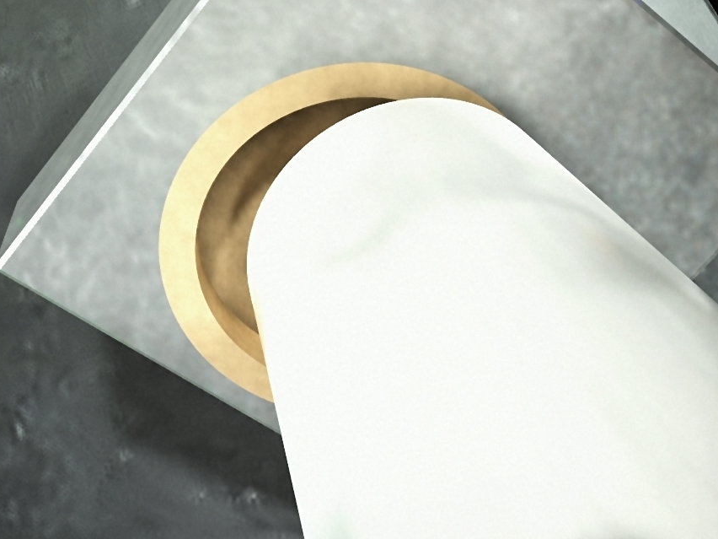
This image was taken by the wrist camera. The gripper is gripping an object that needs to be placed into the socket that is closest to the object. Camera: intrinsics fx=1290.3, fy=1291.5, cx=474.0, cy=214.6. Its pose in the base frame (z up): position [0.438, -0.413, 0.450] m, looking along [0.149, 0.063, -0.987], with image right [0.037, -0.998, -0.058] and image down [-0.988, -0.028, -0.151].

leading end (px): (405, 241)
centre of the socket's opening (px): (361, 250)
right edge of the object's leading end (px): (551, 194)
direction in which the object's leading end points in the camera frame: [-0.34, -0.48, 0.81]
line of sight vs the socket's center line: 28 degrees
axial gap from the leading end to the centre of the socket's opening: 6.9 mm
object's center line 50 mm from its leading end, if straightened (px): (438, 374)
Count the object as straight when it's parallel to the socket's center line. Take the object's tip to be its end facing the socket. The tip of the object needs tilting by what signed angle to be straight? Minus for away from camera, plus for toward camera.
-6°
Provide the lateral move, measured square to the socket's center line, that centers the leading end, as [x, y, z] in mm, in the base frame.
[-5.2, 8.2, -1.2]
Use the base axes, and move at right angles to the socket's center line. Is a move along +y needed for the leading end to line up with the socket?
yes
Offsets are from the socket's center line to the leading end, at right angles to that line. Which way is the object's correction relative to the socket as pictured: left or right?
Left
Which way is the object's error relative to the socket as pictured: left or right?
Right
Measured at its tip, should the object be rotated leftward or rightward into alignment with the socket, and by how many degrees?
Rightward, 10°
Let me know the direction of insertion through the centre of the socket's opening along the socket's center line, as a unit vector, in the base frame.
[0.55, 0.23, -0.80]
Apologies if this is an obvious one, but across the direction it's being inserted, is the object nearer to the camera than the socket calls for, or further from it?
nearer
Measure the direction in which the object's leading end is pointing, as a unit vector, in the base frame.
[0.58, 0.40, -0.71]
